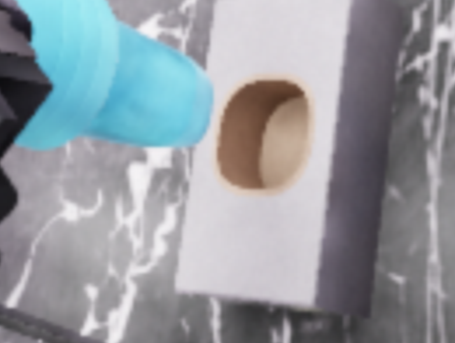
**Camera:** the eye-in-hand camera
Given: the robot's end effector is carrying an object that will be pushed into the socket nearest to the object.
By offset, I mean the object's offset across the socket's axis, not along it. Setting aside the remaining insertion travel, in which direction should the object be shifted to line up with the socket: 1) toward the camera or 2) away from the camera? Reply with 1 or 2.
2
